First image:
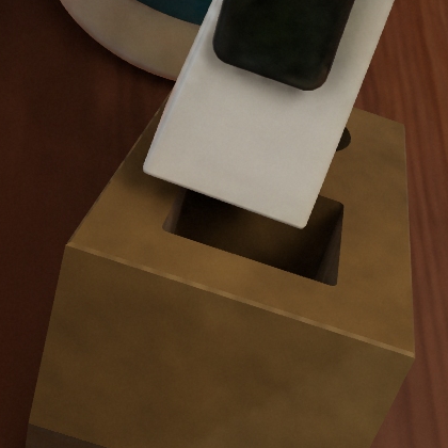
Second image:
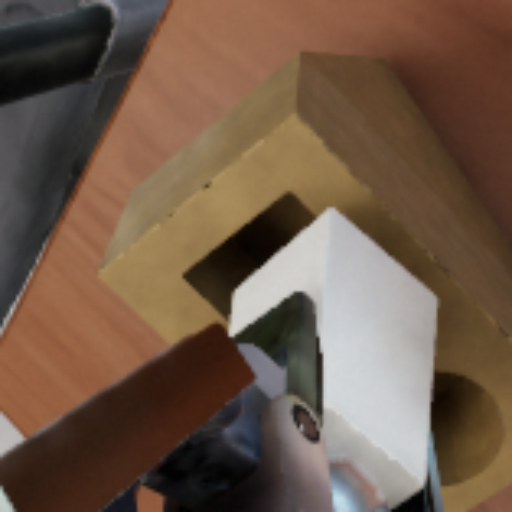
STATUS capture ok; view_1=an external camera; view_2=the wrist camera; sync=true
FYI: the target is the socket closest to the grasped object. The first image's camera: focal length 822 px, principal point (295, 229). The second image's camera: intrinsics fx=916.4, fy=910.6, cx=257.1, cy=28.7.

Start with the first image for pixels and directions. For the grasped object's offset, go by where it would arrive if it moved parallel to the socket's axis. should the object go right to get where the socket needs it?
yes
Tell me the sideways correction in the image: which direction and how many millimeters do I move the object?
Right, 10 mm
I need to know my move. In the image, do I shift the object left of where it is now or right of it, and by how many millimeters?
Right of it, 10 mm
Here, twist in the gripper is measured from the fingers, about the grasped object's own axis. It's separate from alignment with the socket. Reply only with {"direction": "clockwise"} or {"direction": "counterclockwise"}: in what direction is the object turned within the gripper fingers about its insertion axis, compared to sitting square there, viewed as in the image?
{"direction": "counterclockwise"}
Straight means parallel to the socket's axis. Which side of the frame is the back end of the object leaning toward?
Right
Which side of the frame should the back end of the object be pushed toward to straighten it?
Left
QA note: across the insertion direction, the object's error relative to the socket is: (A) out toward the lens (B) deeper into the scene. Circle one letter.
B
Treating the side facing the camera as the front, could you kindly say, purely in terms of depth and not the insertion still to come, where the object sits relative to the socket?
Behind it
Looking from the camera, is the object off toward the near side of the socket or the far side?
Far side
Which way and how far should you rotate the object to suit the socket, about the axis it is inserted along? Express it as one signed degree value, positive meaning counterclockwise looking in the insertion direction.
-5°
